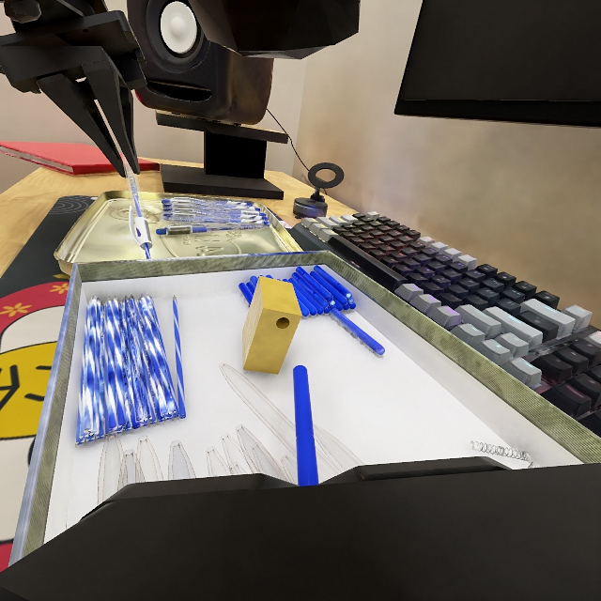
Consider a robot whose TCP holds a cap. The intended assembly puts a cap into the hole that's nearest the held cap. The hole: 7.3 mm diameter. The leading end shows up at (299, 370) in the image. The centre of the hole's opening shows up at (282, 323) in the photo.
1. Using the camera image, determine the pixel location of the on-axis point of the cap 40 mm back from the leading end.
(306, 454)

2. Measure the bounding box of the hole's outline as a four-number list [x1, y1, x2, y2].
[276, 317, 289, 328]

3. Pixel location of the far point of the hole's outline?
(284, 328)

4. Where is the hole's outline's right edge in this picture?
(289, 321)

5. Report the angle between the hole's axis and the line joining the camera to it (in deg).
36°

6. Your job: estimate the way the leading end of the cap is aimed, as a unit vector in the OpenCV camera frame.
[-0.05, -0.51, 0.86]

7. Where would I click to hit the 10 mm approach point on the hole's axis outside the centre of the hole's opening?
(285, 334)

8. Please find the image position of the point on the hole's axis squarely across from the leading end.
(292, 367)

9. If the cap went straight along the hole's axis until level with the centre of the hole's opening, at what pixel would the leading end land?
(289, 325)

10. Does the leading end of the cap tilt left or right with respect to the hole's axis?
Right

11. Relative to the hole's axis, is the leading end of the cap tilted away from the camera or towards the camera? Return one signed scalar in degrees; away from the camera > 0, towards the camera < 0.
1

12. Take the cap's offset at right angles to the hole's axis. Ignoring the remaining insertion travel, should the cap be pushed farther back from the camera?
No.

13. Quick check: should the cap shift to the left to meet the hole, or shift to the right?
It should shift to the left.

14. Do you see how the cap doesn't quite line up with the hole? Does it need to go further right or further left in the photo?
It needs to go further left.
